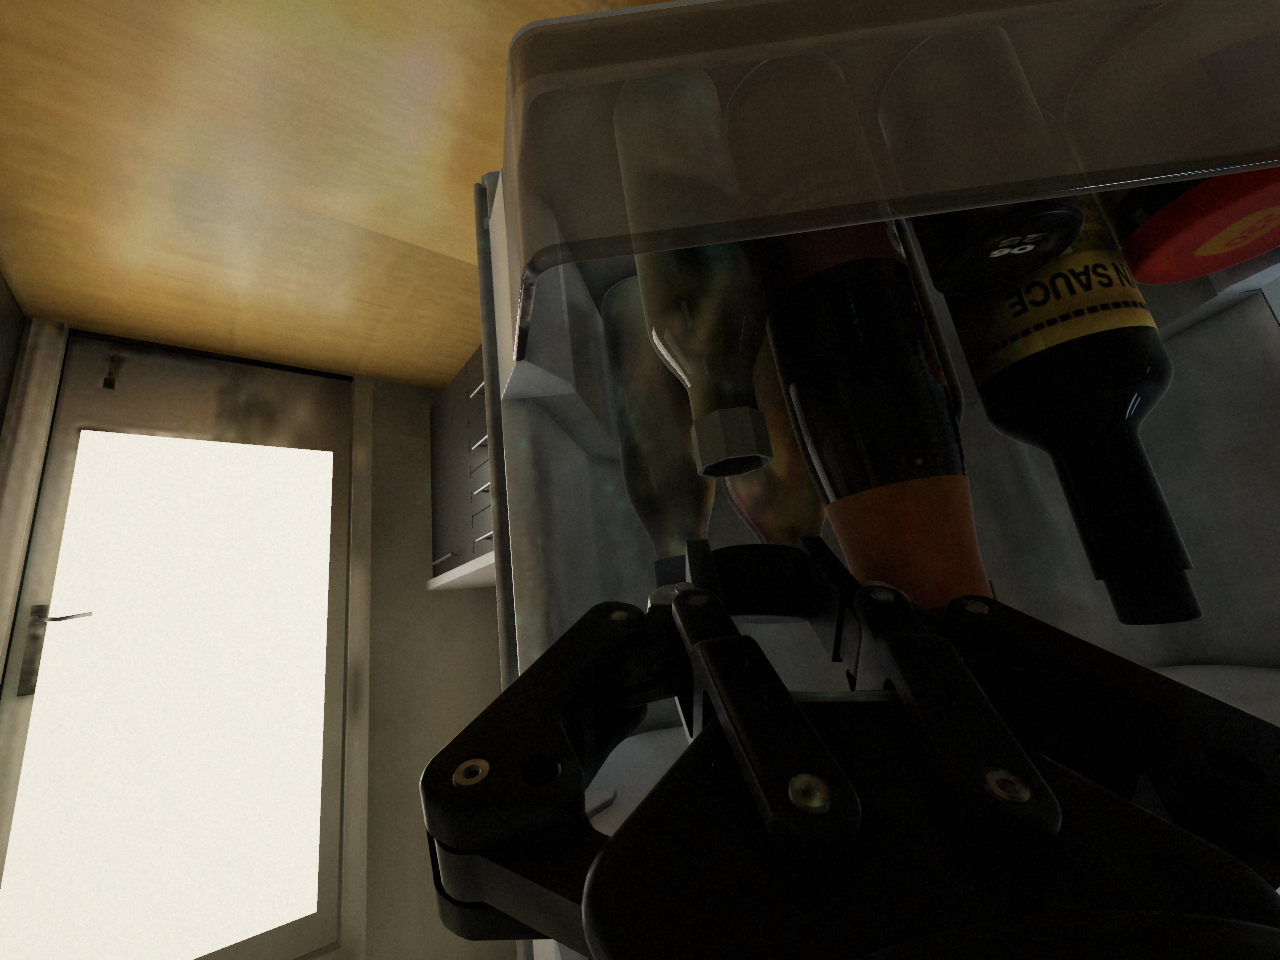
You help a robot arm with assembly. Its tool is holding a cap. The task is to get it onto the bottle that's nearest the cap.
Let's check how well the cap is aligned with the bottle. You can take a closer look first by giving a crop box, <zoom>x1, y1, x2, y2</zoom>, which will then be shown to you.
<zoom>580, 390, 890, 700</zoom>
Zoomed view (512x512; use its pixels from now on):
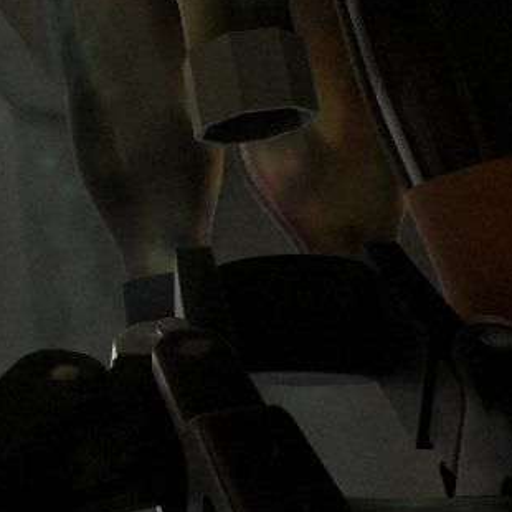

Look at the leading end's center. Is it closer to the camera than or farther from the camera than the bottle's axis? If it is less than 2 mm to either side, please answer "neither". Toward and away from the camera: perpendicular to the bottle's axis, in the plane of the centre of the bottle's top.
Closer

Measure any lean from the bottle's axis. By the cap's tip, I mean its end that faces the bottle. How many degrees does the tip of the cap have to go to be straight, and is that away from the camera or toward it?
7°, toward the camera

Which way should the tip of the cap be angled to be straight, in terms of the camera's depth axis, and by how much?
Toward the camera, 7°

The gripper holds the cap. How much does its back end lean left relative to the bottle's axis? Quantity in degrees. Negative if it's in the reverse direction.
9

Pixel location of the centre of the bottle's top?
(255, 127)

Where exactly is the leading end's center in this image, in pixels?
(292, 271)

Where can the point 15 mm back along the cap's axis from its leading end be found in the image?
(296, 352)

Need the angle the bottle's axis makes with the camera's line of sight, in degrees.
75

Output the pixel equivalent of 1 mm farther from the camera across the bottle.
1.2

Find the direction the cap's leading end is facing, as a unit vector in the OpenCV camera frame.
[0.03, -0.94, 0.34]

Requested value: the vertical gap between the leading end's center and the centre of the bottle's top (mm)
30.0

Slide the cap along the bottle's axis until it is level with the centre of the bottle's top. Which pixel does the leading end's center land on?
(262, 121)
